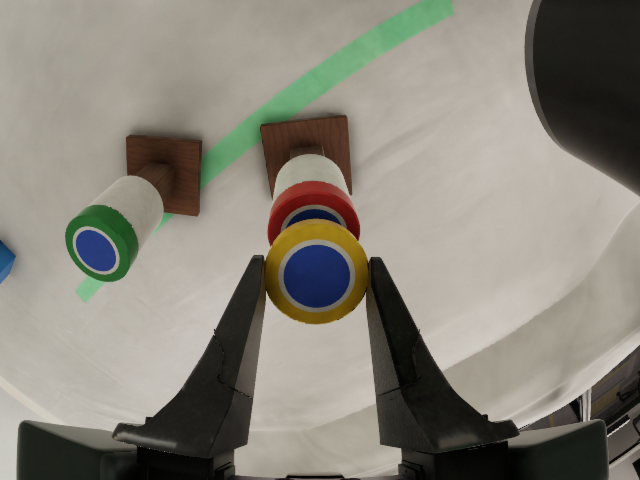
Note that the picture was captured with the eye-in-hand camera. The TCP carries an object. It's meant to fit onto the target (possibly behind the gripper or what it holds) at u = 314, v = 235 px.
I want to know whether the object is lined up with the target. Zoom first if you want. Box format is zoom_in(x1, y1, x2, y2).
zoom_in(220, 130, 430, 340)
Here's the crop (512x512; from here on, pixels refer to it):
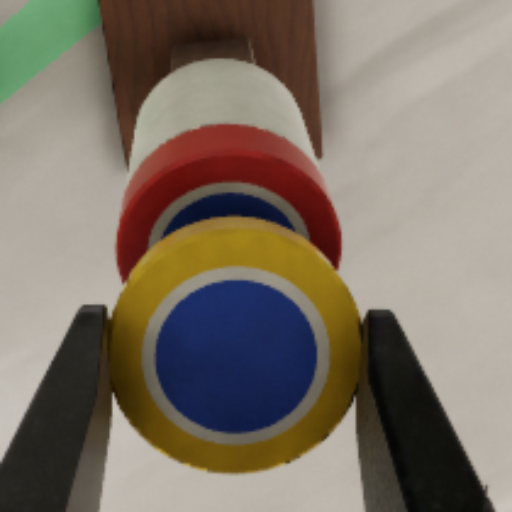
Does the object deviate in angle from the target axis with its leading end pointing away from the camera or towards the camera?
away
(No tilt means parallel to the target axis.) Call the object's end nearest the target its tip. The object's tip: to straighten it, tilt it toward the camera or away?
Toward, by 19°.
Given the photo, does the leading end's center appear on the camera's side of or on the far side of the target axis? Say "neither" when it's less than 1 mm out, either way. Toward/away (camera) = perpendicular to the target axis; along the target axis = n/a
far side
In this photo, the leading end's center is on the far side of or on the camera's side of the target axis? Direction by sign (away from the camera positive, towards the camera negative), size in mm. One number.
+7.7
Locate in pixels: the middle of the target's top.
[229, 256]
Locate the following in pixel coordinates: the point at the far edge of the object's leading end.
[242, 442]
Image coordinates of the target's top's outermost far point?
[236, 347]
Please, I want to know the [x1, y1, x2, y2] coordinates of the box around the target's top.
[115, 151, 341, 347]
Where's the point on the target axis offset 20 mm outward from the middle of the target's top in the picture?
[235, 322]
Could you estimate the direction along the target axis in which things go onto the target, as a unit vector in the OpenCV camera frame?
[-0.06, -0.52, 0.85]
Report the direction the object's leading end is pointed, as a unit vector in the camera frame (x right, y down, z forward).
[-0.04, -0.21, 0.98]
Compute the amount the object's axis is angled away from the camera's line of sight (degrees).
17°
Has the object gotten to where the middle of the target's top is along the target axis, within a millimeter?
no
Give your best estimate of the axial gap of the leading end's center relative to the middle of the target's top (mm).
12.8 mm
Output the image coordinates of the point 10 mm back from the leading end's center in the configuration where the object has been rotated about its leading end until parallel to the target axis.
[236, 371]
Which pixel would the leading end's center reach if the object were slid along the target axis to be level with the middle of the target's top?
[230, 292]
